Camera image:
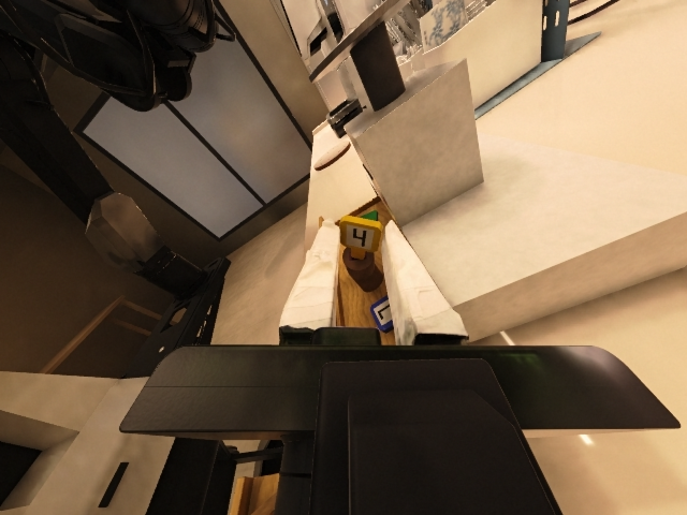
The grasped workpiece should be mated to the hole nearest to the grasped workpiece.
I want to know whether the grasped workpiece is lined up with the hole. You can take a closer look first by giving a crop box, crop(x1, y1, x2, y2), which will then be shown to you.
crop(310, 200, 420, 310)
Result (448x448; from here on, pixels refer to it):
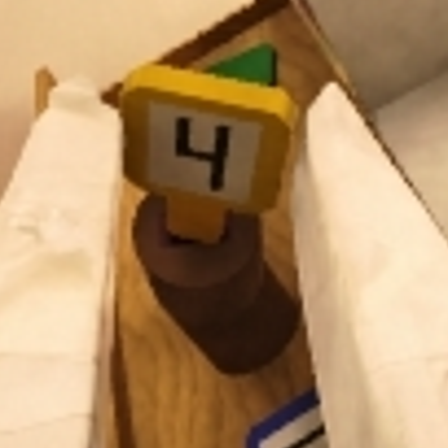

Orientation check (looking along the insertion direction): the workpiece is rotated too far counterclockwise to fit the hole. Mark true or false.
False

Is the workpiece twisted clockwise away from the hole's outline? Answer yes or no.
Yes

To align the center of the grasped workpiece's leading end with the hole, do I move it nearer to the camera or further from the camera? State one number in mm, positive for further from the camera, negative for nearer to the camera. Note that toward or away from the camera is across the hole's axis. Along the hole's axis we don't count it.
+2.2

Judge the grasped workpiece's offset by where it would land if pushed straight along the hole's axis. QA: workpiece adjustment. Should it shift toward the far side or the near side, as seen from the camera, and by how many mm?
Far side, 2.2 mm

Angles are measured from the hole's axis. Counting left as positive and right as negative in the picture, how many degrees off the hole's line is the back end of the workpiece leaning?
-10°

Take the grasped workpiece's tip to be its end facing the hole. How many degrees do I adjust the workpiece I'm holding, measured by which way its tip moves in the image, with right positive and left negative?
10°

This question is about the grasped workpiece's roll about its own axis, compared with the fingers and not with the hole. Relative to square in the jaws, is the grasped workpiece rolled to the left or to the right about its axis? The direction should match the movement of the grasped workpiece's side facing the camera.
Left

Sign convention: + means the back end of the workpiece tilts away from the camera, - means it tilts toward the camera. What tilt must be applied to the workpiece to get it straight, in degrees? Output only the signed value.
-9

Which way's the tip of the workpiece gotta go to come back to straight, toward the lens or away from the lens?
Away

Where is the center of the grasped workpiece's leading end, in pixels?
(194, 233)

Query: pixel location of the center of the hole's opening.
(195, 227)

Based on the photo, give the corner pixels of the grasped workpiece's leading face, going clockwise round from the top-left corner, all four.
(173, 219), (220, 230), (216, 247), (168, 236)

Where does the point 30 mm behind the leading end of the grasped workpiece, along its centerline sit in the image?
(205, 127)

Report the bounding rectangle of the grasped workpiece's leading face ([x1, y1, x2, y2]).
[168, 219, 220, 247]

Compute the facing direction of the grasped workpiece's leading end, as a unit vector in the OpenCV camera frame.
[0.00, 0.55, 0.84]

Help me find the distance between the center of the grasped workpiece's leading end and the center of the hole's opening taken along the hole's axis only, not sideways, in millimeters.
2.2 mm

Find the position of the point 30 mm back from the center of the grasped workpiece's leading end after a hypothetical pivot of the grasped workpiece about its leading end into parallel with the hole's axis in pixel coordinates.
(176, 158)
